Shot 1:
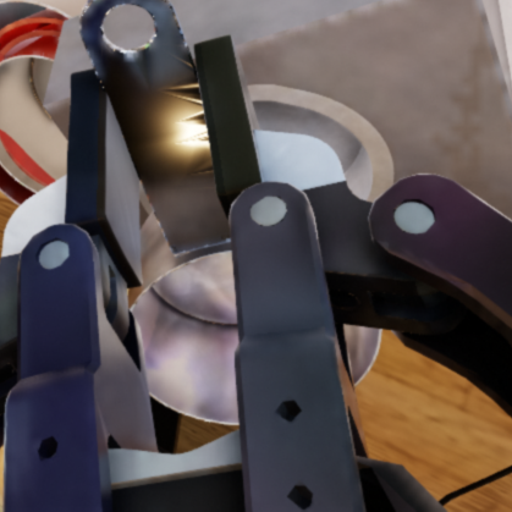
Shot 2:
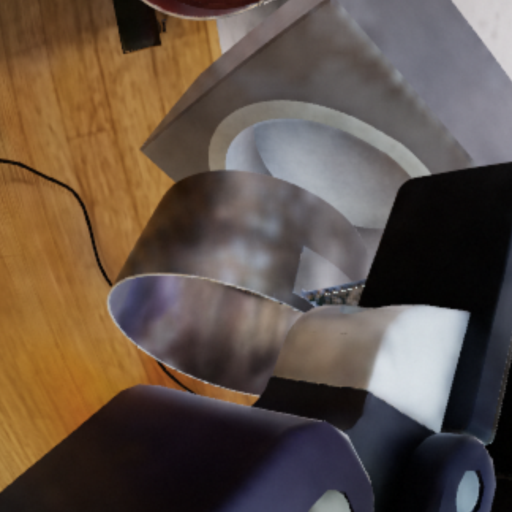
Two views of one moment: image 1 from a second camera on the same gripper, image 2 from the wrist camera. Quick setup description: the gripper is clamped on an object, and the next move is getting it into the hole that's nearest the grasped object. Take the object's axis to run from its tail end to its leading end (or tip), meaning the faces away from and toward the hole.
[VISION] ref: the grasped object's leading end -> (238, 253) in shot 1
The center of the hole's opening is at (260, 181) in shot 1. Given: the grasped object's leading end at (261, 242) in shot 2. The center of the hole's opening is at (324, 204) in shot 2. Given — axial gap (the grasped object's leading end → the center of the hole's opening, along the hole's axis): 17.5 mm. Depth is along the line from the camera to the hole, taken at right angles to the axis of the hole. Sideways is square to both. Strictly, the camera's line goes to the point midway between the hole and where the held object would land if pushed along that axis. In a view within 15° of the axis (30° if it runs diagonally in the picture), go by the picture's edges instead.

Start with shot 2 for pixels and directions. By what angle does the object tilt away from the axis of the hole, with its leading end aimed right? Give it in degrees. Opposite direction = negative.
-9.0

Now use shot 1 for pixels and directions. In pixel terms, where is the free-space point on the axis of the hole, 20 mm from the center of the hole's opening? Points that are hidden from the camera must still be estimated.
(263, 243)

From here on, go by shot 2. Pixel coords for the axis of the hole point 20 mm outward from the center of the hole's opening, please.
(293, 267)

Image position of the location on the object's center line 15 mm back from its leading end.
(245, 297)

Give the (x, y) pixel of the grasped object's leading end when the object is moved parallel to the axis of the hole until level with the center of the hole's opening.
(290, 189)

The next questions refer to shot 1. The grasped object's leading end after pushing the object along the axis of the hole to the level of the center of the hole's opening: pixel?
(237, 199)
